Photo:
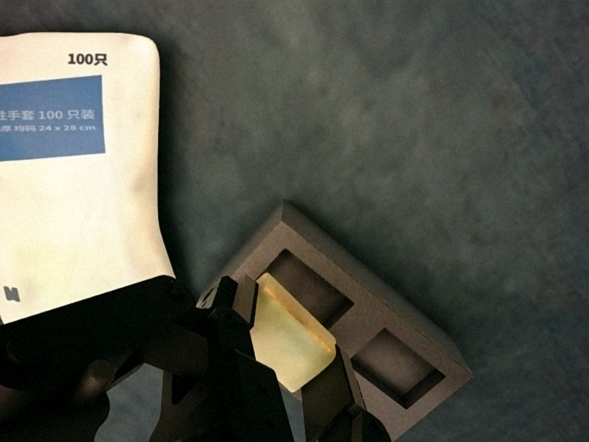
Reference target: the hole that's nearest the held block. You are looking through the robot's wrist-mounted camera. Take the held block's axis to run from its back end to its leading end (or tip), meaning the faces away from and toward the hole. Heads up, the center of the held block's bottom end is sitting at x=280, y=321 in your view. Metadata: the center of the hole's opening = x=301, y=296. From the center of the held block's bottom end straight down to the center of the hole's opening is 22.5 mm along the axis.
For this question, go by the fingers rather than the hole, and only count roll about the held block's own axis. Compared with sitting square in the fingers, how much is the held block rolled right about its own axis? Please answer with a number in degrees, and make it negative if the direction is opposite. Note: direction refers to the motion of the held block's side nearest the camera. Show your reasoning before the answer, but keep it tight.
Across its leading end, its midline runs from x=246, y=288 to x=313, y=352
Square in the fingers, that would run from x=242, y=292 to x=316, y=349
So it's rolled about 6° right
Final answer: 6
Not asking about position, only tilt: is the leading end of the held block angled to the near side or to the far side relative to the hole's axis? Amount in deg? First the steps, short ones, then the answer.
If it were straight, the held block would be seen about 32° from end-on
It's seen about 31° from end-on
Its back end leans 32 - 31 = 1° to the near side, so its leading end points to the far side
Final answer: far side, 1 deg
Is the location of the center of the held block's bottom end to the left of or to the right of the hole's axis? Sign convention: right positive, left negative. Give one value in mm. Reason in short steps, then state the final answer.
Leading end at x=280, y=321, hole at x=301, y=296
Gap along the axis ≈ 22.5 mm
Pushed straight in, it lands at x=282, y=295
Its miss has a component of 18.4 px left
Scale that way ≈ 2.13 px/mm
Offset = 18.4 / 2.13 = 8.6 mm
Final answer: -8.6
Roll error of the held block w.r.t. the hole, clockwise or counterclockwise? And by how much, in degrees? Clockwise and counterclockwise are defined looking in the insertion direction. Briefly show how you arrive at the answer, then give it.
Across its leading end, its midline runs from x=246, y=288 to x=313, y=352
Matched to the hole, that would run from x=242, y=292 to x=317, y=349
So it's rolled about 6° clockwise
Final answer: clockwise, 6 deg
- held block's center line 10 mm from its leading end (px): x=279, y=335
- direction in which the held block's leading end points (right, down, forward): [0.02, -0.30, 0.95]
